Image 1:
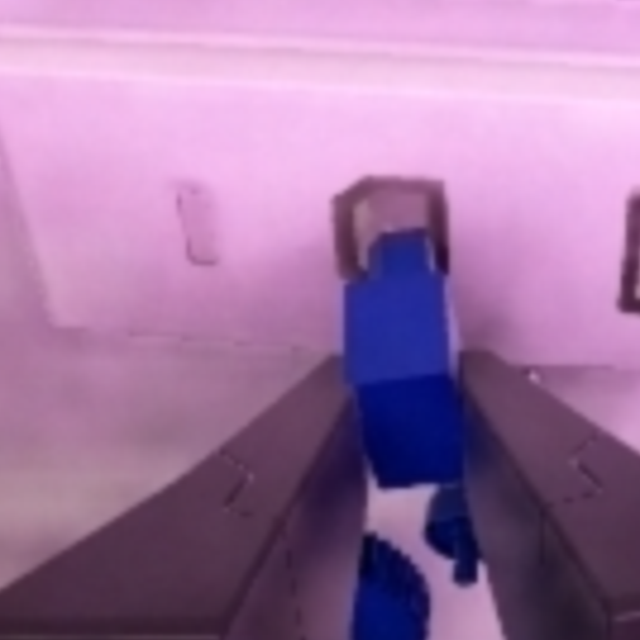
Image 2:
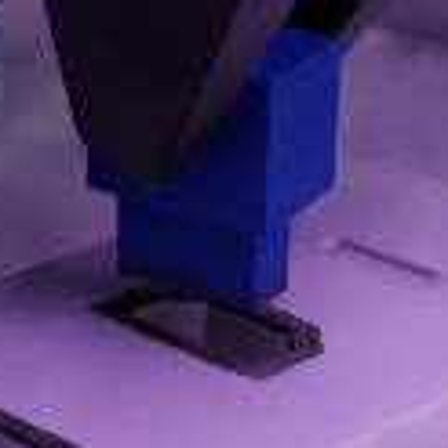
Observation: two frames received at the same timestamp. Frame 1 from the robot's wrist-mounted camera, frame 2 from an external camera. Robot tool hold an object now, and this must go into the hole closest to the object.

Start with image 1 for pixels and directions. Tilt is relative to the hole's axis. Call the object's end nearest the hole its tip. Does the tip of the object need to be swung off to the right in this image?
Yes.
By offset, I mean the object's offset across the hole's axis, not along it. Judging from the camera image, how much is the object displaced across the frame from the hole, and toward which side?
2.8 mm toward the right
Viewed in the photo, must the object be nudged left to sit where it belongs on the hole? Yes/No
Yes
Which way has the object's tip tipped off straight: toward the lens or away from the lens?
Away from the lens, by 2°.
